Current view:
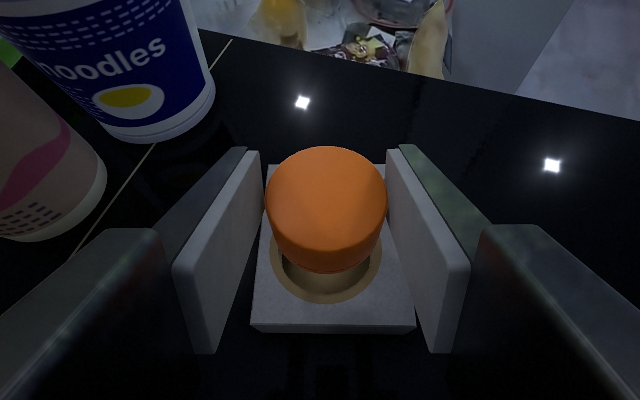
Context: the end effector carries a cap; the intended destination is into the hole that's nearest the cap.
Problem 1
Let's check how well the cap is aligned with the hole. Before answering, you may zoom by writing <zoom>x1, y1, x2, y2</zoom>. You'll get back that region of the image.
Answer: <zoom>230, 130, 470, 370</zoom>
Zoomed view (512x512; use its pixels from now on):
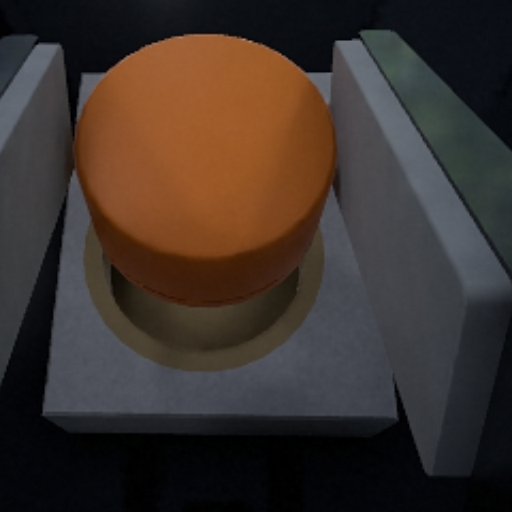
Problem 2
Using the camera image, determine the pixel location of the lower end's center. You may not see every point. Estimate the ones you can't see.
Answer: [205, 196]
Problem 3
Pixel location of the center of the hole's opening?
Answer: [203, 248]
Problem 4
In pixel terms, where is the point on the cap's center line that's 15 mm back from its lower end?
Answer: [205, 144]
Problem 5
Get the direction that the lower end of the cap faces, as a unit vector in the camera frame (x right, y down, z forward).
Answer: [0.02, 0.48, 0.87]
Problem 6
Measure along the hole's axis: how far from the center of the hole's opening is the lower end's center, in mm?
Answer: 31.4 mm
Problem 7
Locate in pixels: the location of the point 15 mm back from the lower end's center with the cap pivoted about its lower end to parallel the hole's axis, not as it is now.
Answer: [203, 145]
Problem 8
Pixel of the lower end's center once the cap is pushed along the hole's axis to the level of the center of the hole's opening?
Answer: [208, 268]
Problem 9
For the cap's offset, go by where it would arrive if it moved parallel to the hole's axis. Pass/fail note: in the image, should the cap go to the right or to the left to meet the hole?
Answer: To the left
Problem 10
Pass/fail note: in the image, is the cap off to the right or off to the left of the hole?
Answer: Off to the right
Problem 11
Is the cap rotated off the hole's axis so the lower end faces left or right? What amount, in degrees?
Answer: Left, 0.9°
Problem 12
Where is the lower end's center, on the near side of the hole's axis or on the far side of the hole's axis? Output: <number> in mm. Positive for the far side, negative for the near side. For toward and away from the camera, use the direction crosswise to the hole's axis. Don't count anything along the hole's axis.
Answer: -3.9
